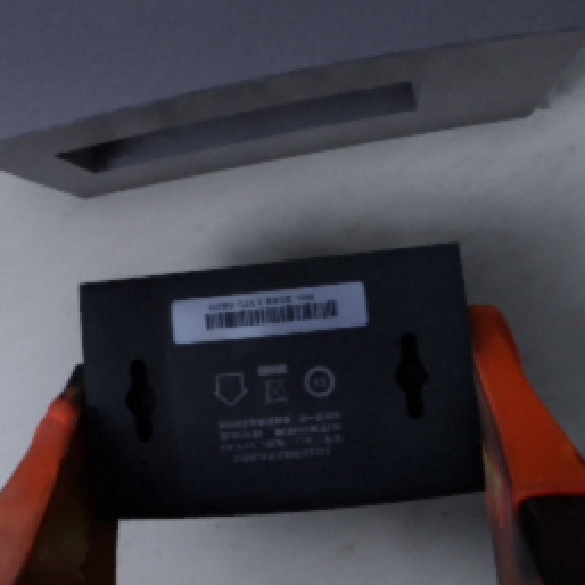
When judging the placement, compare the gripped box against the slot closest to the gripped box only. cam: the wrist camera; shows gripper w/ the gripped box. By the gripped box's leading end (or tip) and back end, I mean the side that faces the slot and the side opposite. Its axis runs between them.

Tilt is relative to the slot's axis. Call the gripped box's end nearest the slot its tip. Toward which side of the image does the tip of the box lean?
Right

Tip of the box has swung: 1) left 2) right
2

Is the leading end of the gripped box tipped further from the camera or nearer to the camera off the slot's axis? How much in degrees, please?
5° further

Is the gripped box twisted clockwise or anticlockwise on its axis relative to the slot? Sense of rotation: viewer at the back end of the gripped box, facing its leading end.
clockwise
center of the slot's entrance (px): (240, 128)
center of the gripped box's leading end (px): (269, 271)
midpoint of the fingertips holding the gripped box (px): (281, 364)
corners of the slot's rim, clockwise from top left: (53, 155), (423, 79), (417, 109), (94, 173)
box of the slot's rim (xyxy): [53, 79, 423, 173]
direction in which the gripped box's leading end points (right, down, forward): [-0.10, -0.98, 0.17]
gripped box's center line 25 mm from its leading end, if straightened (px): (287, 381)
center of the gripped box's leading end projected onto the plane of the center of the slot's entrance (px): (247, 130)
